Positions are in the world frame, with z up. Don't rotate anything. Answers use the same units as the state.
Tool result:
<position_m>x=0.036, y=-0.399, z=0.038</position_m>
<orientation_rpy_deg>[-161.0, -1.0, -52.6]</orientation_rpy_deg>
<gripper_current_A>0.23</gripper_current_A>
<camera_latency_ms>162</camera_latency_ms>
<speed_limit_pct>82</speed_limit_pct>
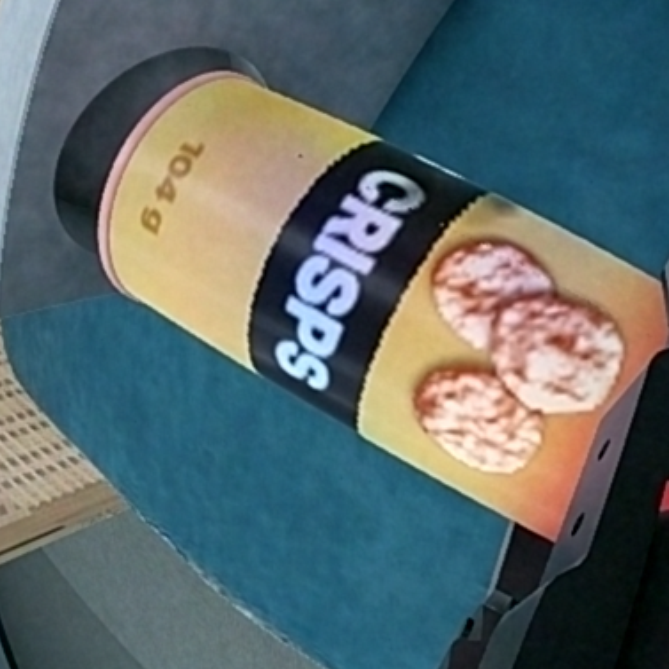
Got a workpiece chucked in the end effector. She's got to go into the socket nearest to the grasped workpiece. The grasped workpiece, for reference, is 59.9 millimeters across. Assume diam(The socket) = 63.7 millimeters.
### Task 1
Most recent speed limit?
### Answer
82%
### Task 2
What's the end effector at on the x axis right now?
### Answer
0.036 m
